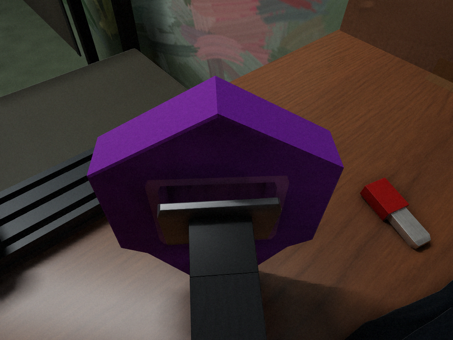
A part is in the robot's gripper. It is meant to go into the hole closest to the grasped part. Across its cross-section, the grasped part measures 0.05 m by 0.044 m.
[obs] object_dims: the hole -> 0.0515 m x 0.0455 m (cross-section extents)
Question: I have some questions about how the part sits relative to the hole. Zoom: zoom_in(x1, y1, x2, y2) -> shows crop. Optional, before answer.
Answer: zoom_in(100, 110, 330, 340)
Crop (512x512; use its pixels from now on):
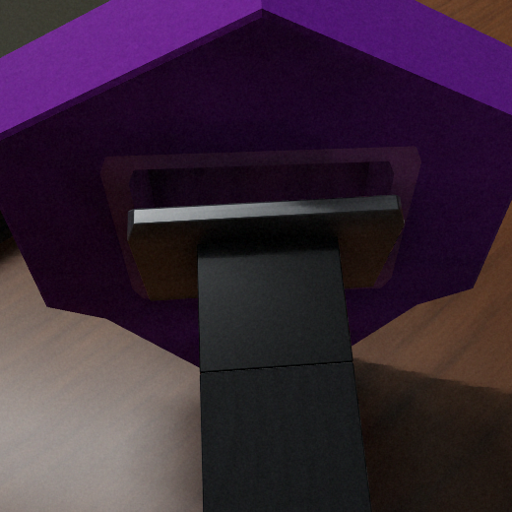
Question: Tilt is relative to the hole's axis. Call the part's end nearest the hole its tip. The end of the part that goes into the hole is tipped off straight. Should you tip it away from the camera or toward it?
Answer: away
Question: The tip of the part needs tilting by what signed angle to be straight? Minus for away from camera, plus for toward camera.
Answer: -11°
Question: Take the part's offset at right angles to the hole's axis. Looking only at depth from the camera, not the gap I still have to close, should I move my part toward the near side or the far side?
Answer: Toward the far side.
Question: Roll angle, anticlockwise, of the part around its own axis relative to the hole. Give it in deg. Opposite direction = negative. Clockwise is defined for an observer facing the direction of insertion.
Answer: -1
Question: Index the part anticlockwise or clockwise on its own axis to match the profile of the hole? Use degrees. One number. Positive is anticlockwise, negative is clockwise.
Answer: +1
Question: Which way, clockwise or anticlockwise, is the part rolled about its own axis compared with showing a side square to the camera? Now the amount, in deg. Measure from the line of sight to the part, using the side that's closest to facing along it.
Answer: Clockwise, 3°
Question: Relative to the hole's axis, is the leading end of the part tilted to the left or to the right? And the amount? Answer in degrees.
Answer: Left, 1°
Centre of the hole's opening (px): (262, 231)
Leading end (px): (263, 238)
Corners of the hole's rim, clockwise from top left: (125, 170), (397, 160), (371, 279), (153, 289)
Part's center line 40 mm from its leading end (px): (278, 449)
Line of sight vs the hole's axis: 57°
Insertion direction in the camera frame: [-0.06, -0.76, 0.65]
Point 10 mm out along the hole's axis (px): (264, 273)
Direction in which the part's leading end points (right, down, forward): [-0.08, -0.87, 0.49]
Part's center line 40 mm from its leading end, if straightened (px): (273, 439)
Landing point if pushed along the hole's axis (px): (262, 221)
